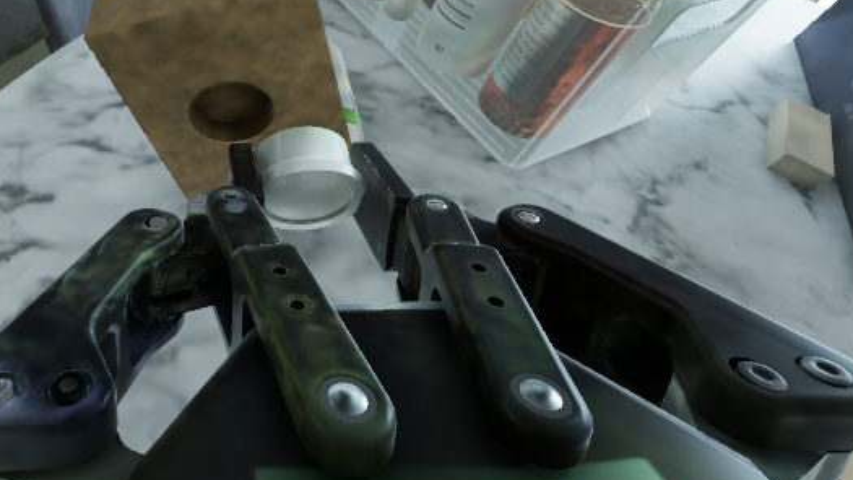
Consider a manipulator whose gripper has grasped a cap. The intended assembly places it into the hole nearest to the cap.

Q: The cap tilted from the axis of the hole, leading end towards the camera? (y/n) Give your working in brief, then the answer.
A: If it were straight, the cap would be seen about 51° from end-on
It's seen about 56° from end-on
Its rear end leans 56 - 51 = 5° away from the camera, so its leading end points towards the camera
So: yes
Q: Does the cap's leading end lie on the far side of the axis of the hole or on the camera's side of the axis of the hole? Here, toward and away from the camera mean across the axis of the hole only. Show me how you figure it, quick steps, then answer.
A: Leading end at (300, 154), hole at (230, 113)
Gap along the axis ≈ 27.7 mm
Pushed straight in, it lands at (290, 92)
Its miss has a component of 15.4 px towards the camera
Scale that way ≈ 2.01 px/mm
Offset = 15.4 / 2.01 = 7.7 mm
So: camera's side
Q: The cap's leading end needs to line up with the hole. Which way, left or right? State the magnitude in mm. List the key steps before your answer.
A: Leading end at (300, 154), hole at (230, 113)
Gap along the axis ≈ 27.7 mm
Pushed straight in, it lands at (290, 92)
Its miss has a component of 61.5 px right
Scale that way ≈ 2.85 px/mm
Offset = 61.5 / 2.85 = 21.6 mm
So: 21.6 mm left
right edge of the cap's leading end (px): (347, 150)
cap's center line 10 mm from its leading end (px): (304, 182)
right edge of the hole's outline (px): (274, 109)
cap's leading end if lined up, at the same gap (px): (233, 175)
